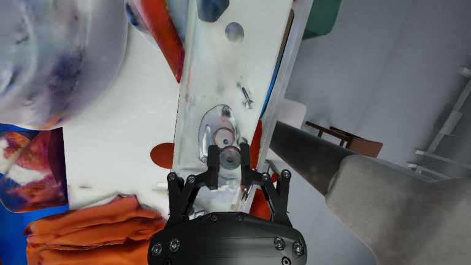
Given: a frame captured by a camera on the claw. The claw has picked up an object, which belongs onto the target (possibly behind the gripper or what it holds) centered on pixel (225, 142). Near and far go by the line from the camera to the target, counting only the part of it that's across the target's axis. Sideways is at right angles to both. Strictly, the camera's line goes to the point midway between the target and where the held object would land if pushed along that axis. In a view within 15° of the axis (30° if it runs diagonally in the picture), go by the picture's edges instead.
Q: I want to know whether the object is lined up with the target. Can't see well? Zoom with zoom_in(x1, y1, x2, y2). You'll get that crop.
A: zoom_in(190, 100, 290, 200)
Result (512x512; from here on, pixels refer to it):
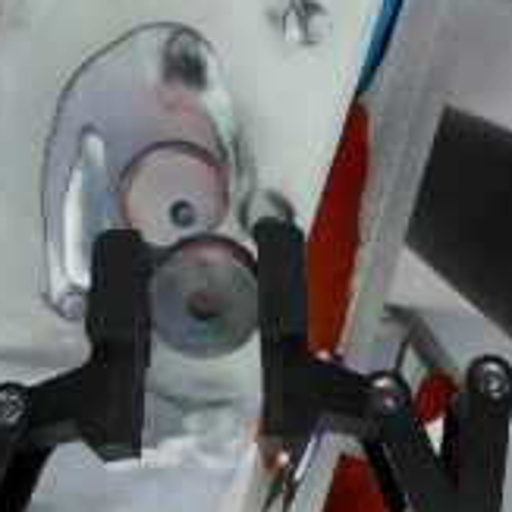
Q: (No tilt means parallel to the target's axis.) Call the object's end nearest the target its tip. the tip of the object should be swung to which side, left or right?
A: left
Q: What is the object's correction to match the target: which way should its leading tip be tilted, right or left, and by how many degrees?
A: Left, 12.0 degrees
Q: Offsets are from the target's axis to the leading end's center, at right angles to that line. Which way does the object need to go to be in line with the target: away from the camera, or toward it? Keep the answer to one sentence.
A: It needs to go toward the camera.
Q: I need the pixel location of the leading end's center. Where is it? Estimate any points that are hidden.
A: [207, 286]
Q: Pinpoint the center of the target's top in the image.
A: [183, 218]
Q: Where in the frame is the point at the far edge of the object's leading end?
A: [227, 336]
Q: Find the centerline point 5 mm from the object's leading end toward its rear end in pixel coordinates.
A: [205, 297]
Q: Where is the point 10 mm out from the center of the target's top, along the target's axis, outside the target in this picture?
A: [190, 234]
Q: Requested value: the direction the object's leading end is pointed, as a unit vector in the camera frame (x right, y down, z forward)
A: [0.03, -0.22, 0.97]
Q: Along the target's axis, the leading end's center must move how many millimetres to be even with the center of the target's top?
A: 30.4 mm
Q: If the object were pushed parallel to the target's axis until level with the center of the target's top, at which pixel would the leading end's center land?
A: [182, 227]
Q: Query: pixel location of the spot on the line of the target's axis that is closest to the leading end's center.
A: [208, 275]
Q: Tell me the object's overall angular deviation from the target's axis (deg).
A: 15.1°
